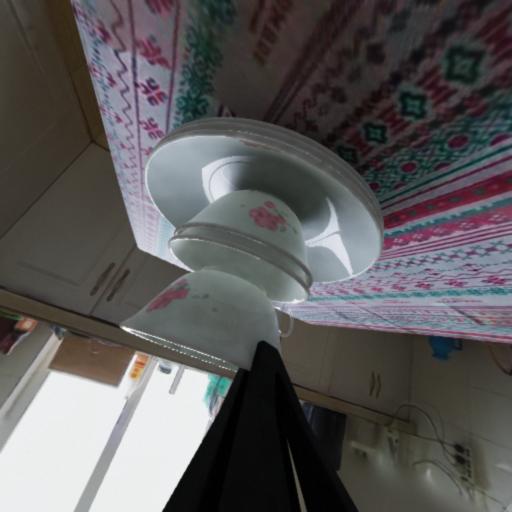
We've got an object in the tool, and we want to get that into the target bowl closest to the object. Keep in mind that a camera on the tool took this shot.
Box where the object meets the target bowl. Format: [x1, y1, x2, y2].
[80, 200, 340, 460]
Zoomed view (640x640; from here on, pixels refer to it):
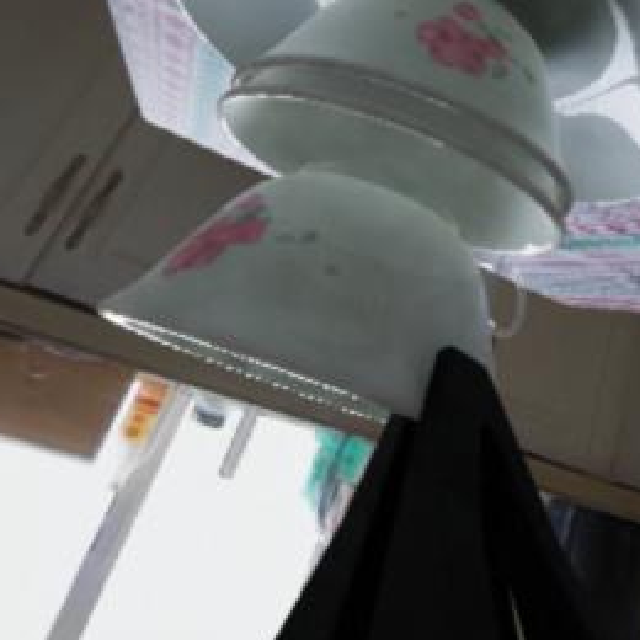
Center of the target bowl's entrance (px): (386, 188)
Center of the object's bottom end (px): (376, 208)
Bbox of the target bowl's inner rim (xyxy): [223, 98, 550, 249]
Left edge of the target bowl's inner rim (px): (226, 128)
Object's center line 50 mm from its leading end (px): (312, 373)
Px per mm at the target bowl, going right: 3.3
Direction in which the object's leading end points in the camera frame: [0.29, -0.81, 0.51]
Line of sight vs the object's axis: 68.9°
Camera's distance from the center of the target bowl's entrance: 15.7 cm
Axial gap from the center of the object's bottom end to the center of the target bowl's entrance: 4.9 mm
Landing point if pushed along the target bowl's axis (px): (382, 193)
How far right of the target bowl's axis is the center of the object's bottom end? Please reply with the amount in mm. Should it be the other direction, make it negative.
-0.6
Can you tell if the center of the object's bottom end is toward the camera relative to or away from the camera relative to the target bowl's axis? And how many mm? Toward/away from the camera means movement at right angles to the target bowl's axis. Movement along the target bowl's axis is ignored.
Hard to tell from this view: somewhere between 3.0 mm toward and 10.0 mm away. I'd look again from closer, or from another side.
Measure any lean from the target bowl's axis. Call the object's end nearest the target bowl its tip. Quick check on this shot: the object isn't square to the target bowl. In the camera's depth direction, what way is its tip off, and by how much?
Away from the camera, 8.6°
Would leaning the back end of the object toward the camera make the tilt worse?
Yes
